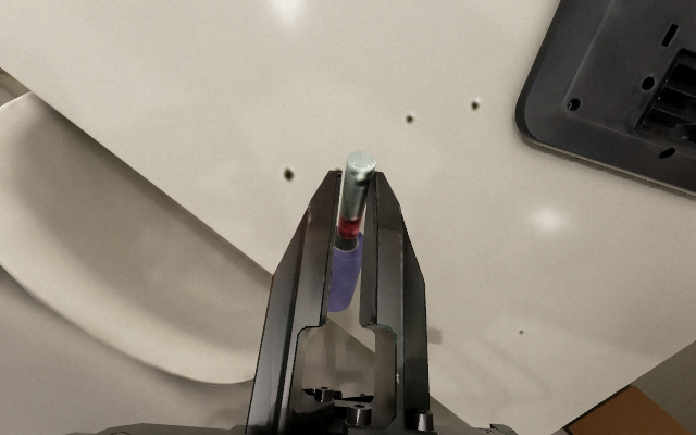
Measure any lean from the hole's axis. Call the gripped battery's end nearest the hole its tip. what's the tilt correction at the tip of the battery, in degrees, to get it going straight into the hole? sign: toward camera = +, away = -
+10.6°
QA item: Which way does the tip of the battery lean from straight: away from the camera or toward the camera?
The tip leans 10.6° away from the camera.
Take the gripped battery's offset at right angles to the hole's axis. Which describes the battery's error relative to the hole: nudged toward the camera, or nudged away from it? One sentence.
It's nudged away from the camera.
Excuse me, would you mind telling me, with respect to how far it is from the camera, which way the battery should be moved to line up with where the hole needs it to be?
Nearer the camera
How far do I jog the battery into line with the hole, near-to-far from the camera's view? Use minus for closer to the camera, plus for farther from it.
-2 mm
